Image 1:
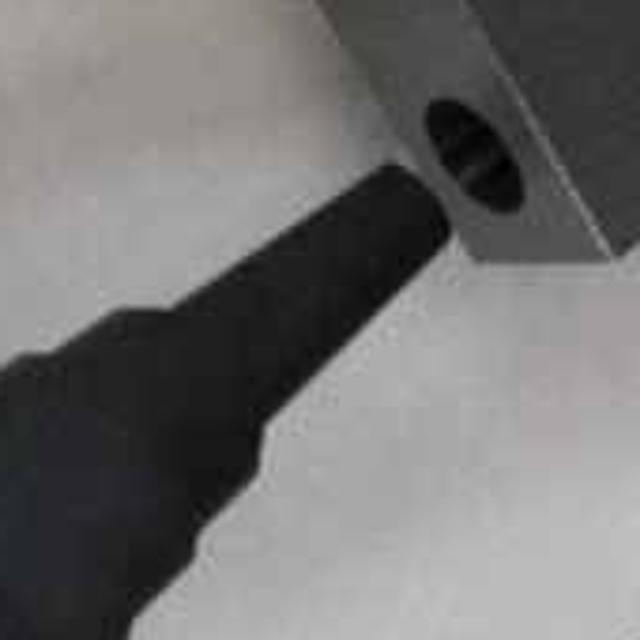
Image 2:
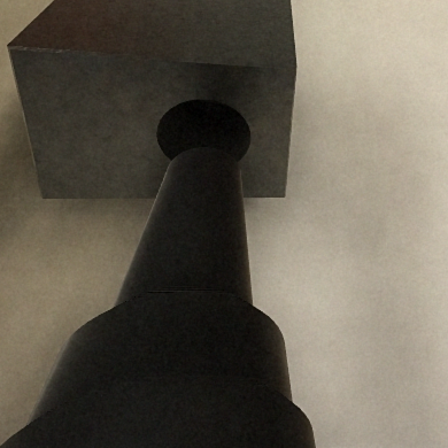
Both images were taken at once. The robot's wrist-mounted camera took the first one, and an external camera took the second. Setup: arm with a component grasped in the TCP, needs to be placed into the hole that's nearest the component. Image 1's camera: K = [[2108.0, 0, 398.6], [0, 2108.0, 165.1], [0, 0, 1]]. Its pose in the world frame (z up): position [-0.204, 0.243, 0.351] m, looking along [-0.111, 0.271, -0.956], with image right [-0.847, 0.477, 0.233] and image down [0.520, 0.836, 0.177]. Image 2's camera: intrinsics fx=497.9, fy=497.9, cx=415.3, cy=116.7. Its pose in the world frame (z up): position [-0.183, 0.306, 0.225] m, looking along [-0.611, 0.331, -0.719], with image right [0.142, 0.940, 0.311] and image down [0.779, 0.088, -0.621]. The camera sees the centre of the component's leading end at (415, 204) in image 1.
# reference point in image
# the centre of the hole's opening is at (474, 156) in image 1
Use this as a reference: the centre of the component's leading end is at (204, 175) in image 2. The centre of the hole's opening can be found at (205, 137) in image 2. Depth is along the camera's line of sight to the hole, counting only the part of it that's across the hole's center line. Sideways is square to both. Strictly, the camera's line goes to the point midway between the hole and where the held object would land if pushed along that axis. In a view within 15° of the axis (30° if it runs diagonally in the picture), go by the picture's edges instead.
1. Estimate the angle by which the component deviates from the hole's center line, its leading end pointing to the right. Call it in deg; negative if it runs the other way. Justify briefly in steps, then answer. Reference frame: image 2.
Leading end at (204, 175)
20 mm back along its center line: (189, 285)
If it were straight, that would be at (185, 286)
The difference has a component of 3.6 px to the right
At about 9.61 px/mm, that's 3.6 / 9.61 = 0.4 mm
Its back end leans asin(0.4 / 20) = 1° that way, so its leading end points to the left
Answer: -1
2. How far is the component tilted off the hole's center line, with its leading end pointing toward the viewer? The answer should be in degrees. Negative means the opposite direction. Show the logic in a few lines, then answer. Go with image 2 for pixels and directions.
Leading end at (204, 175)
20 mm back along its center line: (189, 285)
If it were straight, that would be at (185, 286)
The difference has a component of 1.0 px toward the viewer
At about 6.14 px/mm, that's 1.0 / 6.14 = 0.2 mm
Its back end leans asin(0.2 / 20) = 1° that way, so its leading end points away from the viewer
Answer: -1
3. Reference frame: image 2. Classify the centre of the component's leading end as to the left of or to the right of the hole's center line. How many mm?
Right, 0.9 mm
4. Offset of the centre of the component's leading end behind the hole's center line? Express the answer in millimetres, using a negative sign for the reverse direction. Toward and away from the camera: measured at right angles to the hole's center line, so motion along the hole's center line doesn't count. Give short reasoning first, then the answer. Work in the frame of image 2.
Image 2: leading end at (204, 175), hole at (205, 137)
Image 1: leading end at (415, 204), hole at (474, 156)
Let g be the gap along the axis, d the offset away from image 2's camera, and s the offset to the right in image 2
s ≈ 0.9 mm
In image 2 it looks 5.4 mm out along the axis: 0.57 g + 0.82 d - 0.01 s = 5.4
In image 1 it looks 7.3 mm out along the axis: 0.89 g + 0.41 d + 0.18 s = 7.3
Solving: g = 7.3 mm, d = 1.5 mm
Answer: 1.5
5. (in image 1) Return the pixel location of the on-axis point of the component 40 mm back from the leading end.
(95, 463)
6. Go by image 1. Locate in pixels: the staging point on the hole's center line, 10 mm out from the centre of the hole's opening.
(399, 213)
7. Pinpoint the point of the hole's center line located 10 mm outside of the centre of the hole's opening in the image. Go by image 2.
(197, 177)
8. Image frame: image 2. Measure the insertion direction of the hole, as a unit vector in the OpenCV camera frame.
[-0.24, -0.53, 0.81]
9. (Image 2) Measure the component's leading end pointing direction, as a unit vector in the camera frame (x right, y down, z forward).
[-0.26, -0.53, 0.81]
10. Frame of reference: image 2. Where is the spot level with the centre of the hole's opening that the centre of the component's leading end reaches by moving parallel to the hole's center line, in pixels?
(209, 146)
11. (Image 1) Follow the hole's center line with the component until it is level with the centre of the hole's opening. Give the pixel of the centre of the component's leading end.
(468, 163)
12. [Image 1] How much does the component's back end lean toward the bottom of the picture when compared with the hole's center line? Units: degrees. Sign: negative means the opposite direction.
1
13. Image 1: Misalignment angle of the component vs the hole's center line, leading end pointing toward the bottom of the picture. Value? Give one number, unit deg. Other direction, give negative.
-1
